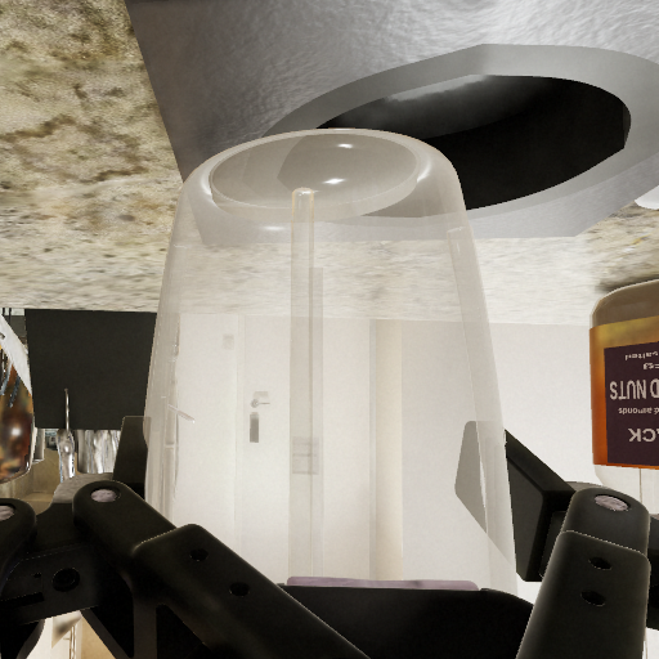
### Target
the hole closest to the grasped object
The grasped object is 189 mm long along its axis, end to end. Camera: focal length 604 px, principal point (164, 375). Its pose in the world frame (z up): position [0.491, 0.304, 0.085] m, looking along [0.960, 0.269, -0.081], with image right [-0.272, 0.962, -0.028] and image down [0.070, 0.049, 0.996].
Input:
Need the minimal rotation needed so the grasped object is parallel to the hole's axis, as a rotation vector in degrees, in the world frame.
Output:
[2, -2, 0]
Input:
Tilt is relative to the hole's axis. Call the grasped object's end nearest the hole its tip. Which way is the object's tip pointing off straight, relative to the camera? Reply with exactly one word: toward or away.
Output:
toward
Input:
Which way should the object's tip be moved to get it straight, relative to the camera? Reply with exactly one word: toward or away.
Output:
away
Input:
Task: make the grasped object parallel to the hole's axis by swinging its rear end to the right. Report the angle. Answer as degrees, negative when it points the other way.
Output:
0
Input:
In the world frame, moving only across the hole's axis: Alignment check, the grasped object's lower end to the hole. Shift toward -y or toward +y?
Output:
+y
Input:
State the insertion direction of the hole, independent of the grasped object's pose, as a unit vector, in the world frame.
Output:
[0.00, 0.00, -1.00]
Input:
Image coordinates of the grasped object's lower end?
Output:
(310, 176)
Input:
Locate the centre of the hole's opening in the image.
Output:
(437, 164)
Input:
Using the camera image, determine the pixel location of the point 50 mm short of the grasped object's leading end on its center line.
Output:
(310, 372)
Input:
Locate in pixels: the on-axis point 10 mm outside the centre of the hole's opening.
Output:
(438, 203)
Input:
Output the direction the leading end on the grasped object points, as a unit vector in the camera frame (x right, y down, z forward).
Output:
[0.01, -1.00, 0.04]
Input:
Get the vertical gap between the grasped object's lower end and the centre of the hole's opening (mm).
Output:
2 mm
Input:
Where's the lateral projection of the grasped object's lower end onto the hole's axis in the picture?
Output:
(437, 171)
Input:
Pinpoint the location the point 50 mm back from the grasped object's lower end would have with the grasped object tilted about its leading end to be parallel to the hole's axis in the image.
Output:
(308, 371)
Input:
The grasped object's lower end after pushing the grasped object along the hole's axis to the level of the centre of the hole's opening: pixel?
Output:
(310, 170)
